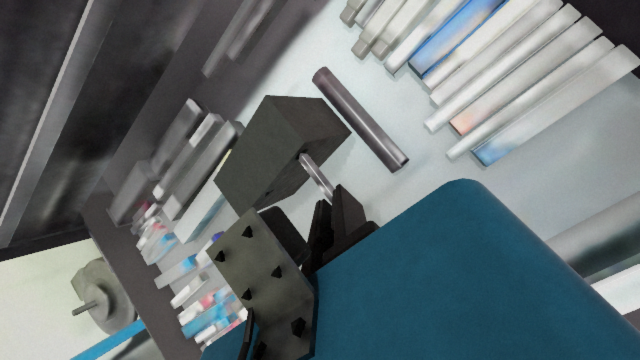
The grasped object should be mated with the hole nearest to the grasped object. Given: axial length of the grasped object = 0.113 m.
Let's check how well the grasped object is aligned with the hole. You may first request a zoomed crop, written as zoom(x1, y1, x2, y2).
zoom(250, 110, 350, 210)
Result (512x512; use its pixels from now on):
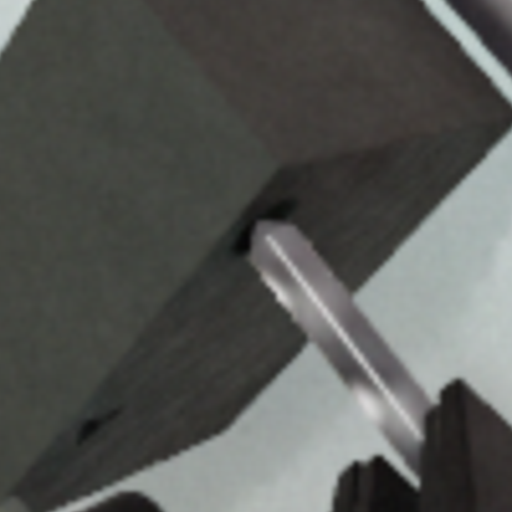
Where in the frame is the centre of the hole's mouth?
(262, 228)
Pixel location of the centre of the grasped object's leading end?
(257, 223)
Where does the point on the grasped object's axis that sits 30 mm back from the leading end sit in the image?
(385, 389)
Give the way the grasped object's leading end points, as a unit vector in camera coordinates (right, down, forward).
[-0.60, -0.78, 0.16]
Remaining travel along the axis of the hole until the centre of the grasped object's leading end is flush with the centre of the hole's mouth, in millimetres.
1.9 mm
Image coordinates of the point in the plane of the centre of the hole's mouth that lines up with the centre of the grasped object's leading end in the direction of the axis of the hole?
(249, 213)
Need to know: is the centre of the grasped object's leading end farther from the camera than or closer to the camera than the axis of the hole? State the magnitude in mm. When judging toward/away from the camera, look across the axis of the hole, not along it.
Hard to tell from this view: somewhere between 13.0 mm closer and 2.0 mm closer. A closer look or another angle would help.
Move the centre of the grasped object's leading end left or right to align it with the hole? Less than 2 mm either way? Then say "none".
none
